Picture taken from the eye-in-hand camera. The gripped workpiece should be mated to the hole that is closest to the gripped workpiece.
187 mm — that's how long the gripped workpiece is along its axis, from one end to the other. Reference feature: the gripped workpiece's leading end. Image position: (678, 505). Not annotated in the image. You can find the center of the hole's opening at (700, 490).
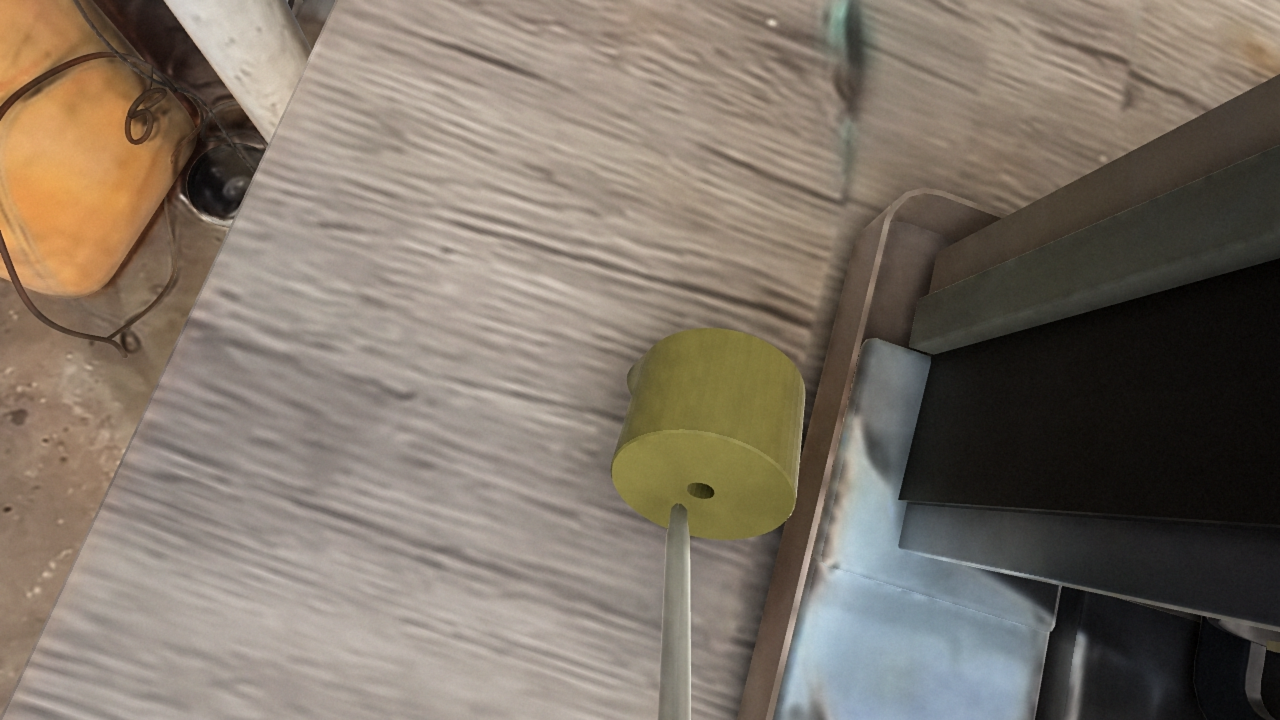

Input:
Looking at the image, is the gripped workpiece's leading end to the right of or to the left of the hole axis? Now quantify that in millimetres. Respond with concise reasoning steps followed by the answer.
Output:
Leading end at (678, 505), hole at (700, 490)
Gap along the axis ≈ 3.4 mm
Pushed straight in, it lands at (681, 492)
Its miss has a component of 18.5 px to the left
Scale that way ≈ 4.53 px/mm
Offset = 18.5 / 4.53 = 4.1 mm
So: Left, 4.1 mm
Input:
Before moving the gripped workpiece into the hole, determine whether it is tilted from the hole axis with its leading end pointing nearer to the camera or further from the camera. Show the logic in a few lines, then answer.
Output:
If it were straight, the gripped workpiece would be seen about 59° from end-on
It's seen about 34° from end-on
Its rear end leans 59 - 34 = 25° nearer to the camera, so its leading end points further from the camera
So: Further
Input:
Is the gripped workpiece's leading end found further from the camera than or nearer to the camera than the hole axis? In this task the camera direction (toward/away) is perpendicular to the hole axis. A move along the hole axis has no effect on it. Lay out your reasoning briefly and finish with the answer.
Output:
Leading end at (678, 505), hole at (700, 490)
Gap along the axis ≈ 3.4 mm
Pushed straight in, it lands at (681, 492)
Its miss has a component of 5.5 px further from the camera
Scale that way ≈ 2.46 px/mm
Offset = 5.5 / 2.46 = 2.2 mm
So: Further
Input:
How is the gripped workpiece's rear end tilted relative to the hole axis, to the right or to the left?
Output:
Right
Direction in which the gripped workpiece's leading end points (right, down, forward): [0.06, -0.38, 0.92]
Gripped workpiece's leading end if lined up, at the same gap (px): (698, 504)
